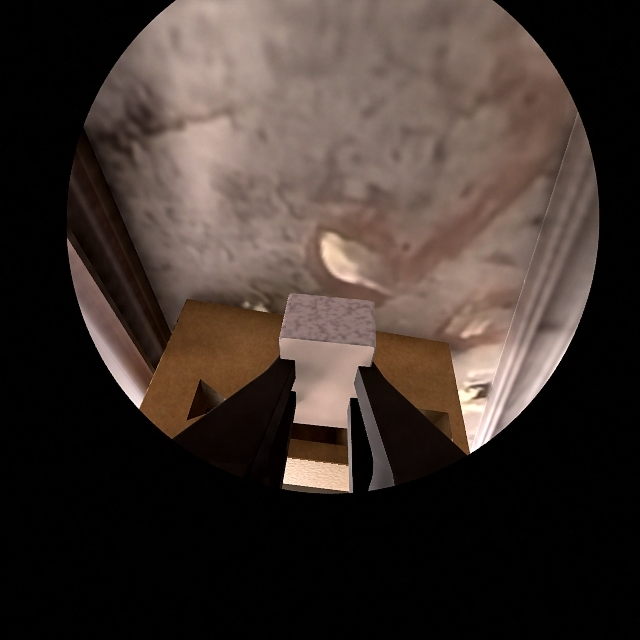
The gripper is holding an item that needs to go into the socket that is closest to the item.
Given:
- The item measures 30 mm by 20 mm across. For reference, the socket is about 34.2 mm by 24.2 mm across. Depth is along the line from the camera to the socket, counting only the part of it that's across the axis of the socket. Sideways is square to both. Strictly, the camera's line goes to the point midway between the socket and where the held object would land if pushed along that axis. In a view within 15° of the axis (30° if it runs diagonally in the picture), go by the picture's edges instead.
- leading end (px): (320,405)
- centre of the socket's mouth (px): (316,416)
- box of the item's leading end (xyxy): [284, 382, 354, 429]
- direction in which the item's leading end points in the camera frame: [-0.05, 0.68, 0.73]
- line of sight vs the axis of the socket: 23°
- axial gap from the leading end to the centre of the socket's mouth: 13.2 mm
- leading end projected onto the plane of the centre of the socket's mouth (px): (316,416)

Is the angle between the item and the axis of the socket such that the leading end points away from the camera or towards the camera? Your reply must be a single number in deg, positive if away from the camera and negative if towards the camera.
-2

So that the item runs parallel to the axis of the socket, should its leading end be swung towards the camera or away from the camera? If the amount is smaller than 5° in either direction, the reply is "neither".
neither

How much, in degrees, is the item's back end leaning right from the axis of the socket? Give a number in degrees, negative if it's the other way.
-9

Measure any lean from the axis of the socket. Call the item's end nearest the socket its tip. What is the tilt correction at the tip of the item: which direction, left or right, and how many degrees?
Left, 9°

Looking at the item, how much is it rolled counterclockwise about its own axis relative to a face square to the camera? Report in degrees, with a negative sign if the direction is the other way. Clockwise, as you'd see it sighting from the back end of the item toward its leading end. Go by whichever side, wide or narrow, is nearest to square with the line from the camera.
0

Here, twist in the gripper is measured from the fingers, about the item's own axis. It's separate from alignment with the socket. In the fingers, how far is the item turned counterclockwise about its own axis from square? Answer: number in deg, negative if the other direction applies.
-1
